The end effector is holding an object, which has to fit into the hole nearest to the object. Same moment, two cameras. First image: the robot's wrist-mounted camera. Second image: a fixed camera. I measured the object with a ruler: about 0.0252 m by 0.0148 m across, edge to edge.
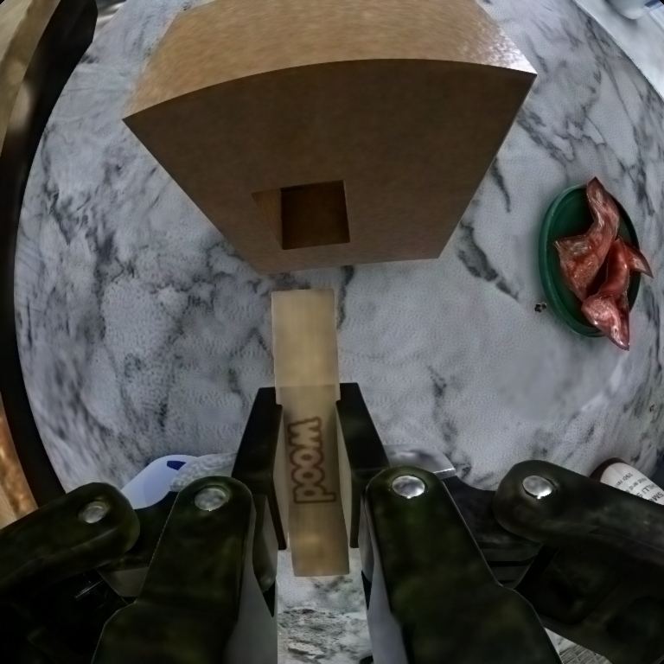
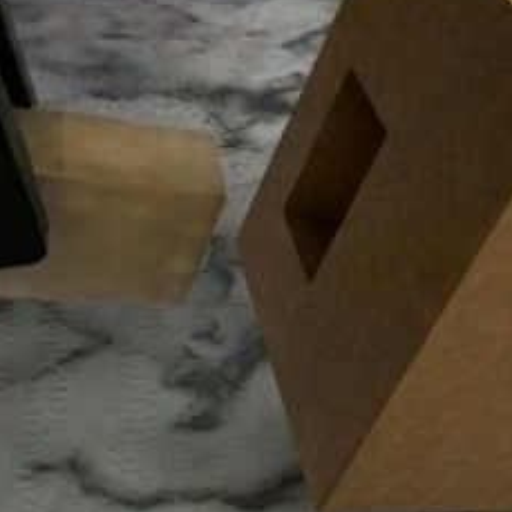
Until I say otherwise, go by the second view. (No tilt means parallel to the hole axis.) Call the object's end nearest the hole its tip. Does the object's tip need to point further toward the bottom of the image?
Yes
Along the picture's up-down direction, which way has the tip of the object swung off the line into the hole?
Upward
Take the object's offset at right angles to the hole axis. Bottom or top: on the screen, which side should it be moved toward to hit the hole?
top
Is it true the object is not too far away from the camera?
No
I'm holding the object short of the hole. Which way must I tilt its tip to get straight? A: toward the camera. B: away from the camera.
B
